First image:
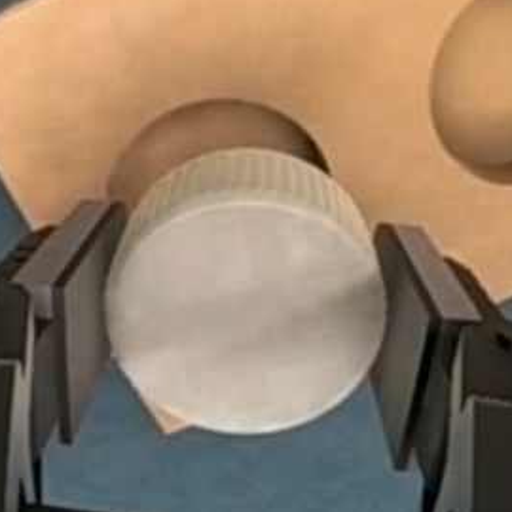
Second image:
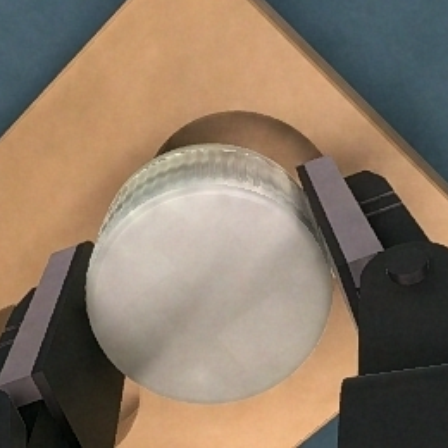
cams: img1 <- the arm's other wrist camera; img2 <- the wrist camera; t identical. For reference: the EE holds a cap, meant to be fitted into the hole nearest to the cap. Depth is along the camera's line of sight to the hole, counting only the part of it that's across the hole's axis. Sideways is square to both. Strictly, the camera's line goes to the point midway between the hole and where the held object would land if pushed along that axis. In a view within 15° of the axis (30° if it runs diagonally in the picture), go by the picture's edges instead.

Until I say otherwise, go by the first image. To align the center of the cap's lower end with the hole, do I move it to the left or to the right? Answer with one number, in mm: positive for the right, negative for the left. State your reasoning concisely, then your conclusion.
Leading end at [246, 269], hole at [220, 209]
Gap along the axis ≈ 19.9 mm
Pushed straight in, it lands at [233, 214]
Its miss has a component of 11.5 px to the right
Scale that way ≈ 5.31 px/mm
Offset = 11.5 / 5.31 = 2.2 mm
Final answer: -2.2

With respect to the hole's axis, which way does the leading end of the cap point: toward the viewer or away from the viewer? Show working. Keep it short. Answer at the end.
Leading end at [246, 269]
10 mm back along its center line: [245, 298]
If it were straight, that would be at [255, 303]
The difference has a component of 6.7 px toward the viewer
At about 5.41 px/mm, that's 6.7 / 5.41 = 1.2 mm
Its tail end leans asin(1.2 / 10) = 7° that way, so its leading end points away from the viewer
Final answer: Away

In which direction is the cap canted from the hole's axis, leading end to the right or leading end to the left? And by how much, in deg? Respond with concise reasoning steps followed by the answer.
Leading end at [246, 269]
10 mm back along its center line: [245, 298]
If it were straight, that would be at [255, 303]
The difference has a component of 8.1 px to the left
At about 6.61 px/mm, that's 8.1 / 6.61 = 1.2 mm
Its tail end leans asin(1.2 / 10) = 7° that way, so its leading end points to the right
Final answer: 7 degrees right

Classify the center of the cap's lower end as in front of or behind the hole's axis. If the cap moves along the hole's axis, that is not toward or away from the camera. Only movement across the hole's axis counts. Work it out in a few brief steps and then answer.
The first image: leading end at [246, 269], hole at [220, 209]
The second image: leading end at [211, 246], hole at [239, 208]
Let g be the gap along the axis, d the offset away from the first image's camera, and s the offset to the right in the first image
s ≈ 2.2 mm
In the first image it looks 10.4 mm out along the axis: 0.46 g + 0.89 d - 0.02 s = 10.4
In the second image it looks 8.6 mm out along the axis: 0.39 g - 0.54 d + 0.75 s = 8.6
Solving: g = 19.9 mm, d = 1.5 mm
Final answer: Behind
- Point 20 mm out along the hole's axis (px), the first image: [232, 264]
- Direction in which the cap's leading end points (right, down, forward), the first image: [0.04, -0.41, 0.91]
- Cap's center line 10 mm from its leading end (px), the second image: [211, 273]
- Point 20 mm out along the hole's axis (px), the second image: [225, 247]
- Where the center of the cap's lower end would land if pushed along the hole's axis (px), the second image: [228, 207]
